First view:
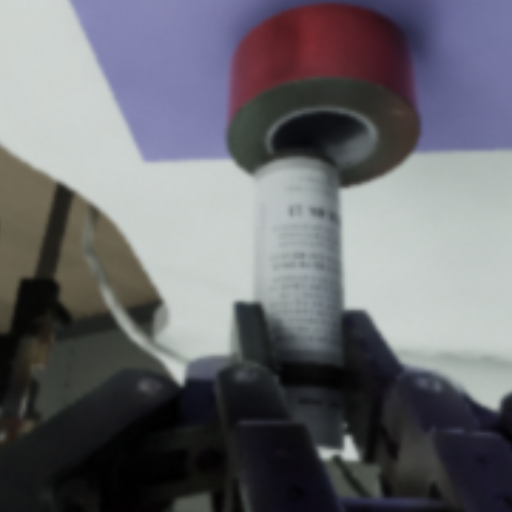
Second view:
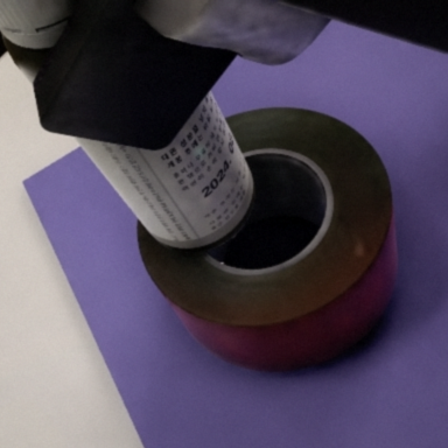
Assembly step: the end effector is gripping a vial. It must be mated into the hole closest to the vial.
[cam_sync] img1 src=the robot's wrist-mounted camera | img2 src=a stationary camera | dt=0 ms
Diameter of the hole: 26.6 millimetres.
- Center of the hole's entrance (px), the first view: (321,142)
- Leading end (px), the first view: (296,167)
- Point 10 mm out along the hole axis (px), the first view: (321,173)
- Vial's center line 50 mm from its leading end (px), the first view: (298,337)
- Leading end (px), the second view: (200,203)
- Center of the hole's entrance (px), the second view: (257,209)
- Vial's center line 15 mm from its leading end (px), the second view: (177,166)
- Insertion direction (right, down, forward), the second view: [0.35, 0.44, 0.83]
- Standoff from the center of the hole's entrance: 2 mm
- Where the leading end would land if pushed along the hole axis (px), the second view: (203,208)
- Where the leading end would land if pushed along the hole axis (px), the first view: (296,162)
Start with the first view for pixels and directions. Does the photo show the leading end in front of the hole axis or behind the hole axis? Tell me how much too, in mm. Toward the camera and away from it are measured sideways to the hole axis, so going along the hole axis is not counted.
Behind, 9 mm
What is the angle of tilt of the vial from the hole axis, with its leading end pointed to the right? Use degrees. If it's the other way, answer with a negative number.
-1.2
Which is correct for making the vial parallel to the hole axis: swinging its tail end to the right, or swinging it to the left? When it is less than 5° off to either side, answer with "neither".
neither
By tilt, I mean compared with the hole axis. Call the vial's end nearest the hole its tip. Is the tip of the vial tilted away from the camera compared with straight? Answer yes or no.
no
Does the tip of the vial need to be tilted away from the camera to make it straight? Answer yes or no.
yes
